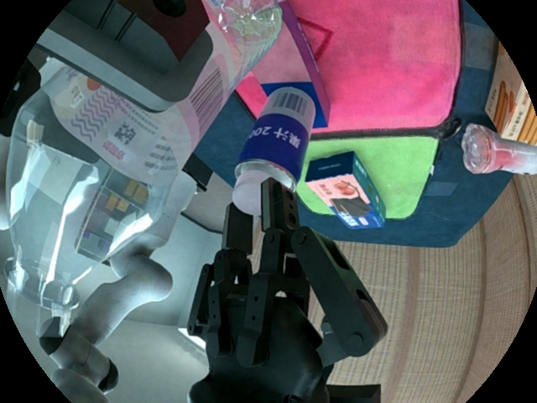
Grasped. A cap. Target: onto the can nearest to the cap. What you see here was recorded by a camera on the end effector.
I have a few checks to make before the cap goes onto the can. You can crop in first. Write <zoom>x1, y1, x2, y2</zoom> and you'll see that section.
<zoom>230, 130, 330, 230</zoom>
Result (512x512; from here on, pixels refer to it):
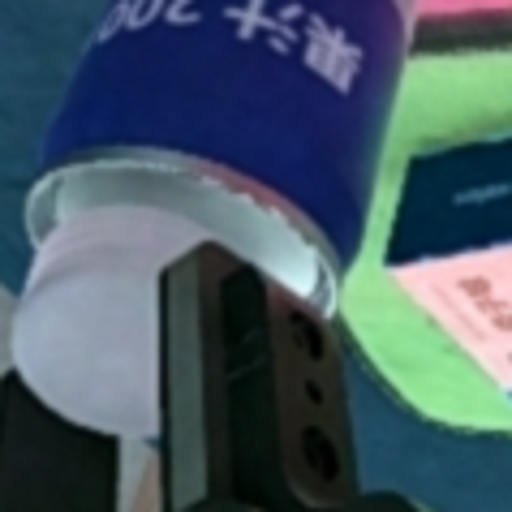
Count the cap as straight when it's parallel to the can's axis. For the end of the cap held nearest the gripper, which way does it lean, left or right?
right
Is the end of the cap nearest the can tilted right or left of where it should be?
left
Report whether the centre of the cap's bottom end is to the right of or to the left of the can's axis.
left
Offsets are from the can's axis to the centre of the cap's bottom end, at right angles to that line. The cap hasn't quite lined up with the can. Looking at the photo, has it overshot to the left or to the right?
It has overshot to the left.
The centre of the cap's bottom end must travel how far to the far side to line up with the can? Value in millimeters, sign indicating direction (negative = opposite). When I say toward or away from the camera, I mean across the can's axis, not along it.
+3.5
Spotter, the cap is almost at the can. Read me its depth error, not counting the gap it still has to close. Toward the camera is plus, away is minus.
+3.5 mm
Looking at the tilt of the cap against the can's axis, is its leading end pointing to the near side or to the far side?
far side
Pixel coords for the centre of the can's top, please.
(182, 250)
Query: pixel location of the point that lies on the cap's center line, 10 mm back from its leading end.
(127, 339)
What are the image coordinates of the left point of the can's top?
(51, 205)
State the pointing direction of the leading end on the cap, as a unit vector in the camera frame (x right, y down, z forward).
[0.11, -0.70, 0.70]
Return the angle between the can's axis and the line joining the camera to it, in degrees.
61 degrees
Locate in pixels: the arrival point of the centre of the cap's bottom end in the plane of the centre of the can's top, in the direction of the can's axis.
(161, 231)
